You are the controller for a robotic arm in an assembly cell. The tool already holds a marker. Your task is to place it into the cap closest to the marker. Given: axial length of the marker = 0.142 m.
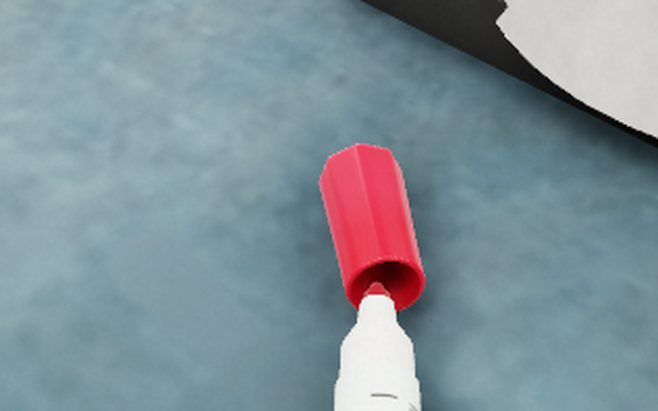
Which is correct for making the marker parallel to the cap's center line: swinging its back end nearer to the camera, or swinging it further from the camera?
Further
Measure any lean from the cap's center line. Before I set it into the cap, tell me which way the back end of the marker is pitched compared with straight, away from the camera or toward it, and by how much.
Toward the camera by 4.3°
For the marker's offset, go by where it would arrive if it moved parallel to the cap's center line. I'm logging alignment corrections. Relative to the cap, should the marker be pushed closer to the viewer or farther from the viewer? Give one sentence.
It should be pushed farther from the viewer.
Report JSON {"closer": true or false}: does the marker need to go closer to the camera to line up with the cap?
{"closer": false}
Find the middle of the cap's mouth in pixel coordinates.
x=385, y=287
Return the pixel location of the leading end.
x=376, y=284
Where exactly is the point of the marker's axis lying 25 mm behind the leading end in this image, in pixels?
x=377, y=384
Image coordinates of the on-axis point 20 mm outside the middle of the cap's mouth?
x=404, y=367
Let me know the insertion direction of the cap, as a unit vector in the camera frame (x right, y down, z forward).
[-0.17, -0.81, 0.56]
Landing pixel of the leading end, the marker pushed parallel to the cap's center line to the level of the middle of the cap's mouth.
x=375, y=279
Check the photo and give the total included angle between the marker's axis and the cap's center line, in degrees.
9.4°
